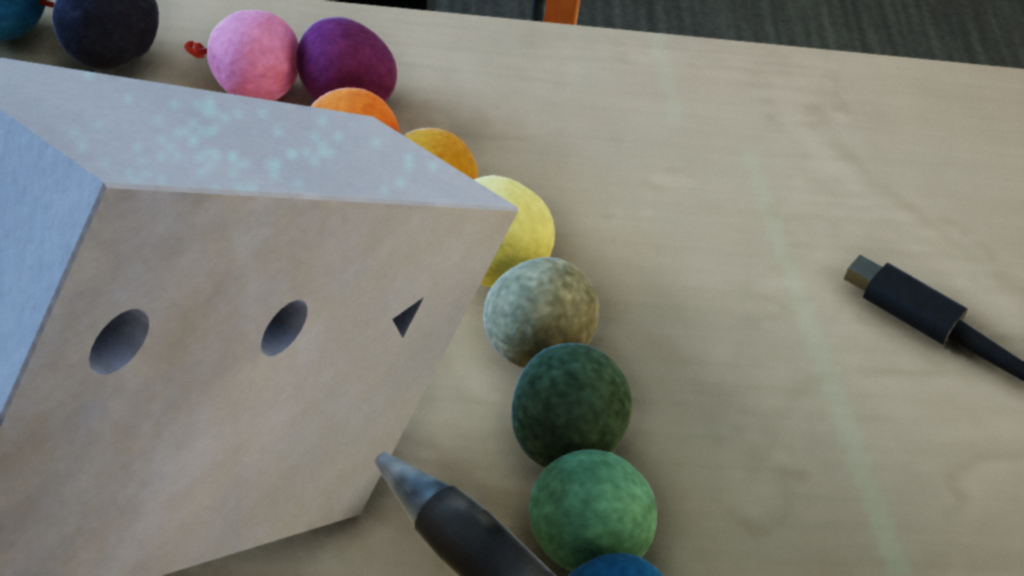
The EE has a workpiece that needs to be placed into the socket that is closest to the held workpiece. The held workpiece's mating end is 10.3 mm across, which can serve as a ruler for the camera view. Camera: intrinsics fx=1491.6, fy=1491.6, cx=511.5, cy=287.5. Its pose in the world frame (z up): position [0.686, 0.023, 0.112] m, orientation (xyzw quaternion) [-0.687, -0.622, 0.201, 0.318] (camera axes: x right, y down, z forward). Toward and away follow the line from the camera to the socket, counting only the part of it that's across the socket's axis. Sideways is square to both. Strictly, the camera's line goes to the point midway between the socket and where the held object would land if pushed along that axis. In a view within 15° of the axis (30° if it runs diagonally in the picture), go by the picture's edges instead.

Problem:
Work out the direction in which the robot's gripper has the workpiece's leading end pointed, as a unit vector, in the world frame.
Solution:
[-0.80, -0.60, -0.02]

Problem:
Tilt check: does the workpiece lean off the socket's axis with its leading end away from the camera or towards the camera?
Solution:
away

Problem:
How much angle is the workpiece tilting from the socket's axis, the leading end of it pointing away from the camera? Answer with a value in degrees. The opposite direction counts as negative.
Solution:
5

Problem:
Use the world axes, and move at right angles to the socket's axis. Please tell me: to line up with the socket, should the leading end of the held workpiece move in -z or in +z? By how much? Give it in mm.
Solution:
-z, 0.3 mm

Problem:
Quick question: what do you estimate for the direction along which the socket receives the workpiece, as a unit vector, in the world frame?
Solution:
[-0.72, -0.69, 0.00]

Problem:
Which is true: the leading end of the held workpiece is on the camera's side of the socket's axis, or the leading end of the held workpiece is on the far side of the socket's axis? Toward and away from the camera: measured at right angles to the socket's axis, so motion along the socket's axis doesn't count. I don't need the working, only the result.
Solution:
camera's side

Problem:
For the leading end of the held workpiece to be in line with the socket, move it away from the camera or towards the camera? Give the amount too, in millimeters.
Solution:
away, 5.4 mm

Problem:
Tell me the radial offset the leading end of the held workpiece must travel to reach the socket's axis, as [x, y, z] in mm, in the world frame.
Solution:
[-6.6, 6.9, -0.3]

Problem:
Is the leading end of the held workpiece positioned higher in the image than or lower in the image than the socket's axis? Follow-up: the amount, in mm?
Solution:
lower, 7.9 mm

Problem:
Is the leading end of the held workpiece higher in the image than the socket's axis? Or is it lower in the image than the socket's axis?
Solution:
lower
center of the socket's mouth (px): (284, 328)
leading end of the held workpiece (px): (379, 457)
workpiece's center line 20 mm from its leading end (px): (466, 536)
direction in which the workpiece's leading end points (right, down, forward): [-0.71, -0.55, 0.44]
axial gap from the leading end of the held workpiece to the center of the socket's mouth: 30.0 mm
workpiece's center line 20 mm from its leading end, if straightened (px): (477, 529)
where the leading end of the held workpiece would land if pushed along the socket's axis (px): (244, 357)
